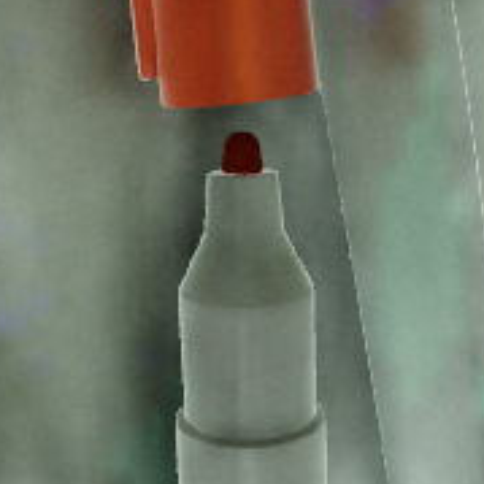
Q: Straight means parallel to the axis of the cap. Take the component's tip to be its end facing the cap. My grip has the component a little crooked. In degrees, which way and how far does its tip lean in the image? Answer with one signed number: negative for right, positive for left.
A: -5°
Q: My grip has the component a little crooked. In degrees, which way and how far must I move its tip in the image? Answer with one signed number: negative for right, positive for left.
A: 5°
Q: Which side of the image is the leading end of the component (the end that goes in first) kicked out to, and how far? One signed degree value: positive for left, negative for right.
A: -5°
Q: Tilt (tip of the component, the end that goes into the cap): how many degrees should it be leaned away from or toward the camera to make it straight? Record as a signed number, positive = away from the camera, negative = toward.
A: -4°
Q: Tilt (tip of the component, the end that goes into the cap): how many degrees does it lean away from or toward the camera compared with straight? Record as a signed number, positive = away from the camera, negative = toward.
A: 4°
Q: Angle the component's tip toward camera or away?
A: toward
